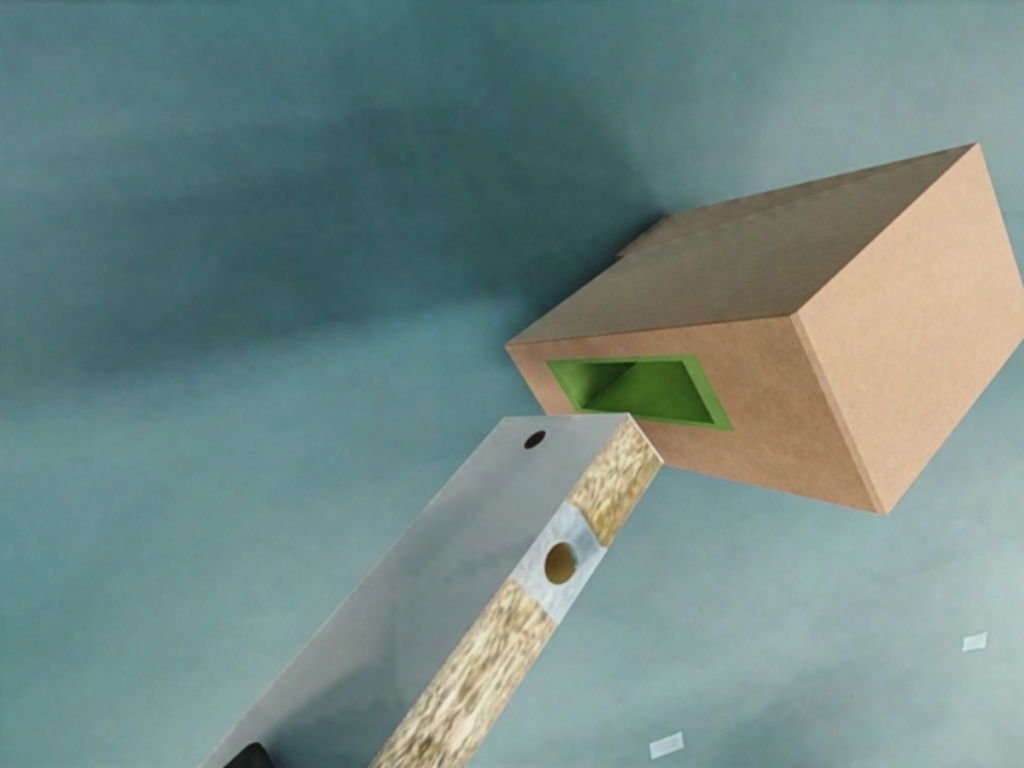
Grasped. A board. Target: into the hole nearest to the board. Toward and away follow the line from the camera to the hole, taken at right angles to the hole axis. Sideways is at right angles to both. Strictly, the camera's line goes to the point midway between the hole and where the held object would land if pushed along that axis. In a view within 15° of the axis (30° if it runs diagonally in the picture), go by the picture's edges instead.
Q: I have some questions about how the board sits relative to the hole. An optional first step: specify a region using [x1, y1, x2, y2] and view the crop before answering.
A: [250, 138, 880, 768]
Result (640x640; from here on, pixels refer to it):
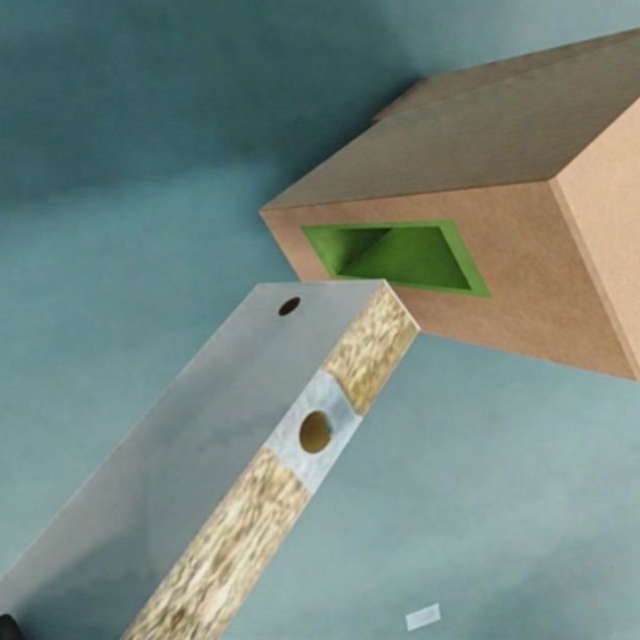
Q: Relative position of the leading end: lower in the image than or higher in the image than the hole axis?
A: lower
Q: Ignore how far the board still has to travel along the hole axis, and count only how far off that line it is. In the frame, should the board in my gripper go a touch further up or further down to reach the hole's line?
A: up
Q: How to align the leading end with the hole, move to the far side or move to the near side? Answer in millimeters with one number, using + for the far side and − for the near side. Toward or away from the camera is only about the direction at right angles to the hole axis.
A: -9.2
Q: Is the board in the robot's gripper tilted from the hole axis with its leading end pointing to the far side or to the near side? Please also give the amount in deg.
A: far side, 5 degrees
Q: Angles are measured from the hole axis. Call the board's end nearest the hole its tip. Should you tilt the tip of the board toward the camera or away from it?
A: toward
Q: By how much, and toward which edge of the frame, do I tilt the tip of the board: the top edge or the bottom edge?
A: 10° toward the bottom edge
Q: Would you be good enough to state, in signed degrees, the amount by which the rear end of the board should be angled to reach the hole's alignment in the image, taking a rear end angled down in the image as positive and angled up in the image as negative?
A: -10°
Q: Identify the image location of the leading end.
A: [328, 303]
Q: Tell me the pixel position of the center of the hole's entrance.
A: [378, 255]
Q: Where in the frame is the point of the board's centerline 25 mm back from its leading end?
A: [270, 376]
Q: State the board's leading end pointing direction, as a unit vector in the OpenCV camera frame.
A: [0.60, -0.67, 0.44]
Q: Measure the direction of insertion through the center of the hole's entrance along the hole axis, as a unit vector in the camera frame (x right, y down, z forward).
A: [0.75, -0.58, 0.34]
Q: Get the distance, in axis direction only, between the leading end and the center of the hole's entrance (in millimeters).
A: 15.4 mm
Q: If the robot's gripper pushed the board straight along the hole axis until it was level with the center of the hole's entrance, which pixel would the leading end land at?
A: [368, 268]
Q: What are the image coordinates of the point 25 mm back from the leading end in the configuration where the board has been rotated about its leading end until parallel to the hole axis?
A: [256, 364]
